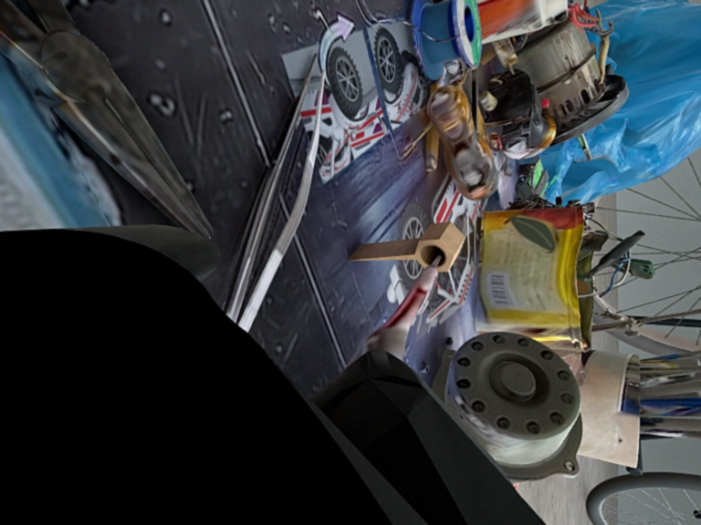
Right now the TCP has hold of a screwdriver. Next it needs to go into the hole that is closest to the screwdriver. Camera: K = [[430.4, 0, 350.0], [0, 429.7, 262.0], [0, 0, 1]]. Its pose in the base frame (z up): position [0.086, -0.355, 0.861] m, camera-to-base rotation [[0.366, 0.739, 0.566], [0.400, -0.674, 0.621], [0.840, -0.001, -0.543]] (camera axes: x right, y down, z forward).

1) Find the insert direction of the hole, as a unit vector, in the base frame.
[0.20, 0.98, 0.00]
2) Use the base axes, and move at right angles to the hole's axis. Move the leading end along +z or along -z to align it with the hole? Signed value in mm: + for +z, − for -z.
-2.9
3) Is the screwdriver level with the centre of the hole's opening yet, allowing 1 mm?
Yes
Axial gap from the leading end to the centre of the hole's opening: 0.6 mm
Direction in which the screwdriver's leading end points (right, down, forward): [0.45, -0.52, 0.73]
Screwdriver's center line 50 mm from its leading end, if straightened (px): (393, 330)
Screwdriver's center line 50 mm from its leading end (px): (395, 330)
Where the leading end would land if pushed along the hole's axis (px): (439, 255)
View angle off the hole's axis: 37°
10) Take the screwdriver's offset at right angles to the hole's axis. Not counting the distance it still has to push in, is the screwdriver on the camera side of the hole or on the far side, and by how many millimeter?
On the camera side, 2.0 mm.
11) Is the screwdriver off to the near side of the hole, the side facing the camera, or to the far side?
near
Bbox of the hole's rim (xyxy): [422, 245, 445, 266]
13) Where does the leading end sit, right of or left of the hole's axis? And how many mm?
Right, 2.2 mm
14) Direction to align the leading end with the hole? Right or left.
Left
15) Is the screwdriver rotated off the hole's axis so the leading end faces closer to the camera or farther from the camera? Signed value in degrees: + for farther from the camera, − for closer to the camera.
0
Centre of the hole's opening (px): (433, 256)
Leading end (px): (439, 256)
